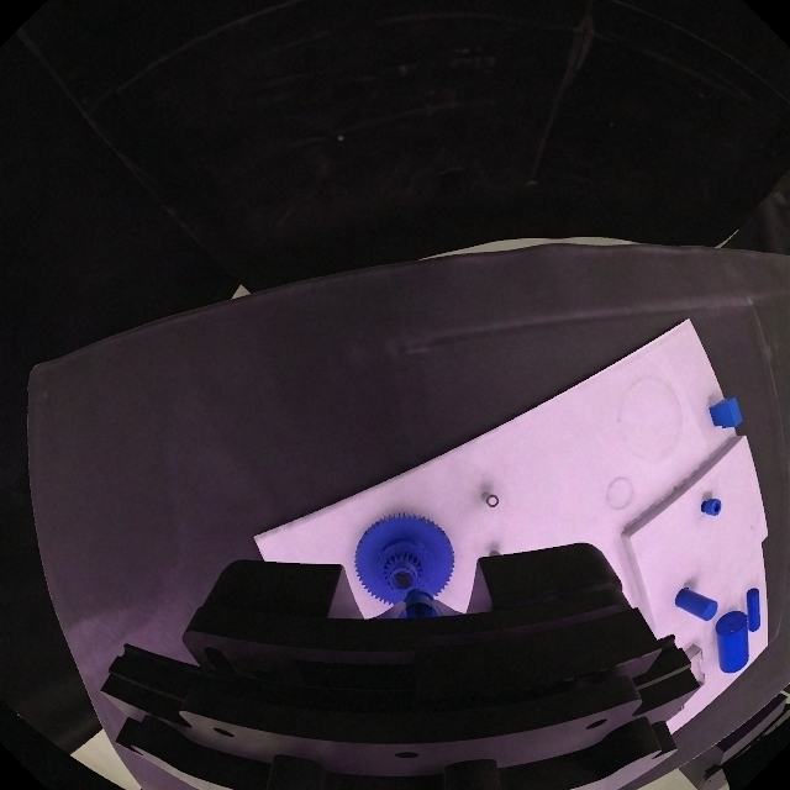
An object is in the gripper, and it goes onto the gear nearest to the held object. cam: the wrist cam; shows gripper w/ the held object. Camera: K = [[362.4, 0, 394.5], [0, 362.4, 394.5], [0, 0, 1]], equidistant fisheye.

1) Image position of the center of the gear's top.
[402, 580]
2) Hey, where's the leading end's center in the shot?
[418, 601]
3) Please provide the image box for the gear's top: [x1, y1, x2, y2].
[388, 567, 416, 592]
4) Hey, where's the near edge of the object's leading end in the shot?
[419, 587]
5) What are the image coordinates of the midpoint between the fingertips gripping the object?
[417, 607]
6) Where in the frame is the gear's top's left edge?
[388, 580]
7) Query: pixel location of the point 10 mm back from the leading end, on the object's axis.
[419, 610]
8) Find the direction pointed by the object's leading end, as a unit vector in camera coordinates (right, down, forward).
[0.06, 0.10, 0.99]
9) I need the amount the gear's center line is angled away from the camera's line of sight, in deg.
20
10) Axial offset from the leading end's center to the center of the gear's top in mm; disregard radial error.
26.0 mm
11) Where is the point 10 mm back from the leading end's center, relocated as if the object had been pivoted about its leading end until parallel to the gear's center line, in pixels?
[419, 609]
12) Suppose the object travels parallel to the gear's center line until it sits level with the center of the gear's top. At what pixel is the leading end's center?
[417, 582]
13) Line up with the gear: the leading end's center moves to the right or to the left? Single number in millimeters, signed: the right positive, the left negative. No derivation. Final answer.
-8.2
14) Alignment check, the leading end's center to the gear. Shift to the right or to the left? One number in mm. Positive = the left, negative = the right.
8.2
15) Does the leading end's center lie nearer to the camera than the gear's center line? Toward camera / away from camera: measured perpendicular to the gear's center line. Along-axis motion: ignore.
no
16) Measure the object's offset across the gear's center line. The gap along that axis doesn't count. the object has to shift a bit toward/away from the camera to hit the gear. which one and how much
toward, 1.5 mm
